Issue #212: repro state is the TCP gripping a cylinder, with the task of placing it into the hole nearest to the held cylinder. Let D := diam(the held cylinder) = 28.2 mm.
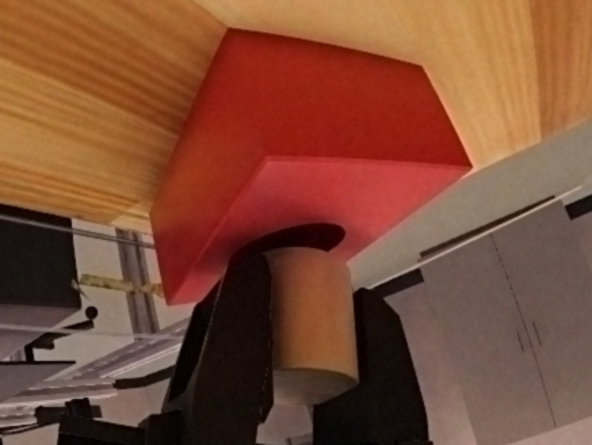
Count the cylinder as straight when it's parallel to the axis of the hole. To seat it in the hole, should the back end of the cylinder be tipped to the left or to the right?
right
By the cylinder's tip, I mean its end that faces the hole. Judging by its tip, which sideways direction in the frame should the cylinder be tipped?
Left
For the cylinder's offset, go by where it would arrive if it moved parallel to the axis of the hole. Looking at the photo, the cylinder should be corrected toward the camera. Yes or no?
Yes
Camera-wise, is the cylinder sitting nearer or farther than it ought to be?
farther
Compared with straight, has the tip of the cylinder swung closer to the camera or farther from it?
farther
